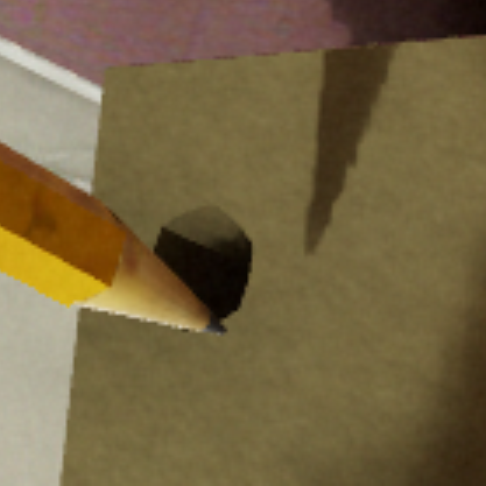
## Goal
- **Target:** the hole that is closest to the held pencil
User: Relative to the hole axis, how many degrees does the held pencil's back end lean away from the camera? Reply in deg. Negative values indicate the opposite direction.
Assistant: 5
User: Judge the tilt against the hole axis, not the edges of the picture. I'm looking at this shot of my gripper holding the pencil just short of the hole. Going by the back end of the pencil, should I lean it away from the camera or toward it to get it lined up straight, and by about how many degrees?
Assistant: Toward the camera, 5°
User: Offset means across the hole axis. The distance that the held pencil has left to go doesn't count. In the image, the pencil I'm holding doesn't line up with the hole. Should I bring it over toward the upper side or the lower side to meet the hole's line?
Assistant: upper
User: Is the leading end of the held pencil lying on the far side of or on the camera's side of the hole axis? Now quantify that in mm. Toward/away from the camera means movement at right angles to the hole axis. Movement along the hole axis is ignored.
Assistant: 9.9 mm to the camera's side
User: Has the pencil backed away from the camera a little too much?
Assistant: No
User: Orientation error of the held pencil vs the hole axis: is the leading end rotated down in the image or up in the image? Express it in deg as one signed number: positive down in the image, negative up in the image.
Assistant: 4
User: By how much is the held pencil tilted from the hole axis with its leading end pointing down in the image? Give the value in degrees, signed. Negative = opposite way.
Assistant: 4
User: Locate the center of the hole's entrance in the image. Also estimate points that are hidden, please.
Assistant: (199, 266)
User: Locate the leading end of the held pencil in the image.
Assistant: (223, 330)
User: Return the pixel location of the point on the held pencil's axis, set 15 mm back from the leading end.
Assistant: (101, 262)
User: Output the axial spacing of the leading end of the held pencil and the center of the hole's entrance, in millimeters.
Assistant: 7.9
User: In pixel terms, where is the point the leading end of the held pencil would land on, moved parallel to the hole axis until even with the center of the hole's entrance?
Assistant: (278, 354)
